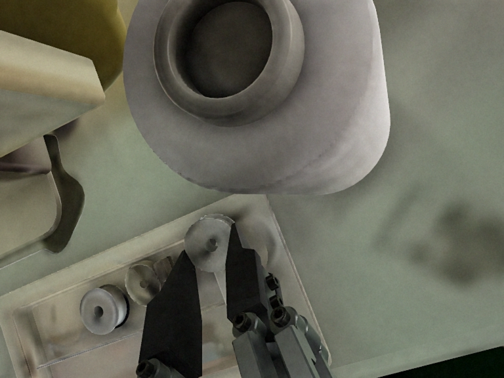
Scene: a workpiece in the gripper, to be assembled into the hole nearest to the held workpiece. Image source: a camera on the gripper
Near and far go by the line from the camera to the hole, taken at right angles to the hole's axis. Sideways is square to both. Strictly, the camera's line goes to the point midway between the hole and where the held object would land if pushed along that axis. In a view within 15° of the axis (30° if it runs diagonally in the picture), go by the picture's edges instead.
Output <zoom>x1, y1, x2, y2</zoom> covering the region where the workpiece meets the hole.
<zoom>150, 150, 340, 340</zoom>
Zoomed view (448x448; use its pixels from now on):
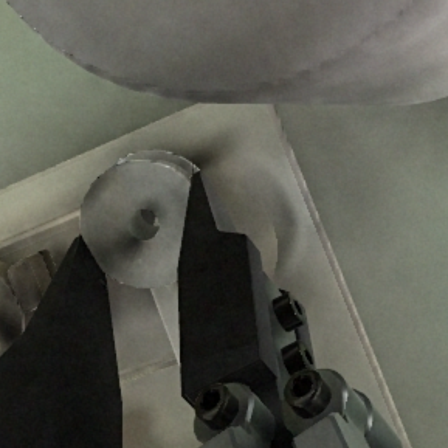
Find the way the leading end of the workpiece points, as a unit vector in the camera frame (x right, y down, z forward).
[0.14, -0.14, 0.98]
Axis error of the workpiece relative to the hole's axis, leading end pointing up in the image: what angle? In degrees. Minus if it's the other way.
11
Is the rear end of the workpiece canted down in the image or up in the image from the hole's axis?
Down
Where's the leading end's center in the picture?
[155, 210]
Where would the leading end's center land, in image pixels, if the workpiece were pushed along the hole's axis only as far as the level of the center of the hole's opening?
[162, 208]
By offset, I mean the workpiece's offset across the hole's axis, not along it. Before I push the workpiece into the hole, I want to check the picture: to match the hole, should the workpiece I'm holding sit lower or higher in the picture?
lower
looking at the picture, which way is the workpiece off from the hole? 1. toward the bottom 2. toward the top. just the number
2
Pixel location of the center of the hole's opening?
[212, 246]
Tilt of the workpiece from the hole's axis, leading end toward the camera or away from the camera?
Away
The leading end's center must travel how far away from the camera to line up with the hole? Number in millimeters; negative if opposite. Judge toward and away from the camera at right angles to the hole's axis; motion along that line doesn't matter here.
-7.2
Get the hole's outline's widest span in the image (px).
137 px
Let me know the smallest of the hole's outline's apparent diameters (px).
125 px
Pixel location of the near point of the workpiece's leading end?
[211, 186]
